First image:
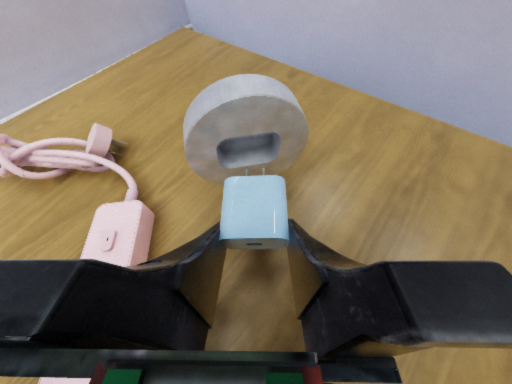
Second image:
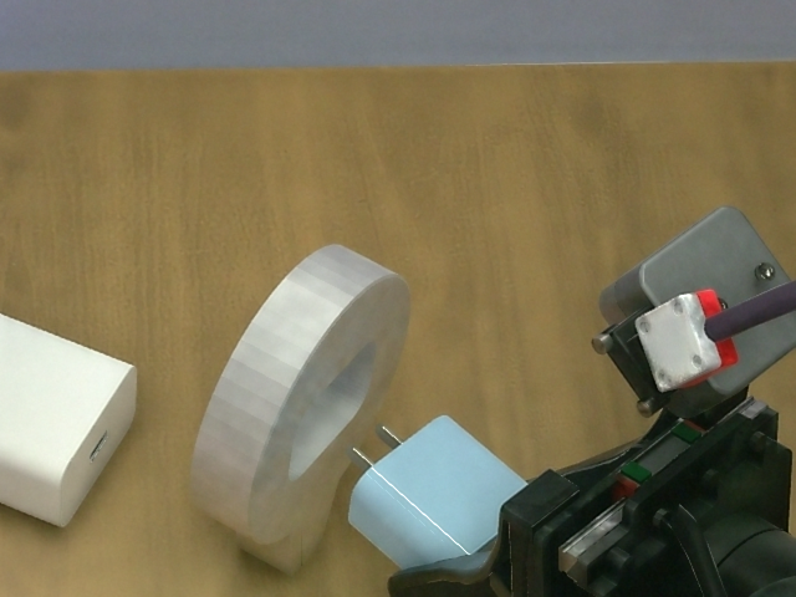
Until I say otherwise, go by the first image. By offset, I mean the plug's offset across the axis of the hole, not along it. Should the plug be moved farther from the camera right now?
No
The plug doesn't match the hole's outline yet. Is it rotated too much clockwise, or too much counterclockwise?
It's rotated too much counterclockwise.
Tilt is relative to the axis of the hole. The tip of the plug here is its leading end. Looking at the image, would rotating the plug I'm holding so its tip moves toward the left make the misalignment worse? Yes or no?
No
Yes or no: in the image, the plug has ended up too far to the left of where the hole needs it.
No
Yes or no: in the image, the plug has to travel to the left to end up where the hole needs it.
Yes
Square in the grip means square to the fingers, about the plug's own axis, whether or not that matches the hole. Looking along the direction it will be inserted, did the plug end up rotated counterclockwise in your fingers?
Yes
